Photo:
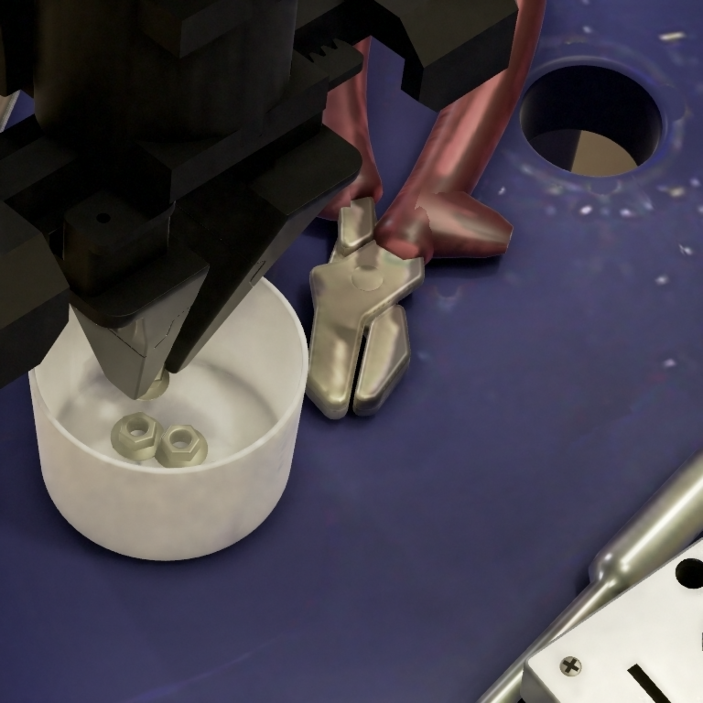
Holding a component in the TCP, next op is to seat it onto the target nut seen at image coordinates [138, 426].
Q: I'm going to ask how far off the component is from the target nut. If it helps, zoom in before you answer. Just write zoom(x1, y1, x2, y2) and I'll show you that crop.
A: zoom(40, 310, 200, 470)
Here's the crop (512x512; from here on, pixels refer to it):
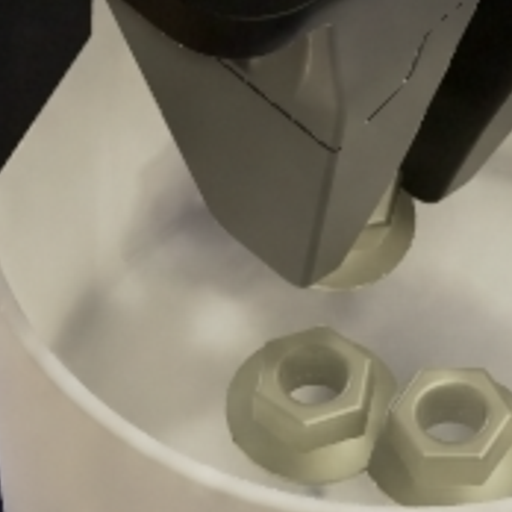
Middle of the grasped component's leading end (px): [326, 213]
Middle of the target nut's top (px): [314, 374]
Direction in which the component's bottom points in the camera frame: [-0.31, 0.49, 0.82]
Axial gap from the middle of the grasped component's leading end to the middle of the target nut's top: 15 mm
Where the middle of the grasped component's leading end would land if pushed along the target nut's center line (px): [323, 318]
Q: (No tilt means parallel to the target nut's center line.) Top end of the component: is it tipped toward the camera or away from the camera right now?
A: toward
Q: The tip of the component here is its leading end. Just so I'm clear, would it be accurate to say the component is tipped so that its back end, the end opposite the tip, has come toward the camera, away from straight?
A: Yes
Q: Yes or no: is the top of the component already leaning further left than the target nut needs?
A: no
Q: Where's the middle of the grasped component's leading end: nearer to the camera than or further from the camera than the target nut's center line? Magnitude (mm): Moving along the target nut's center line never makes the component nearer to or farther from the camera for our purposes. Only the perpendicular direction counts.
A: 5 mm further
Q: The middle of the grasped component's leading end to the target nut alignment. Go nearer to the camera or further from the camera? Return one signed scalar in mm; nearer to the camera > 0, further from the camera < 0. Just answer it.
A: 5
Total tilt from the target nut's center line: 14 deg
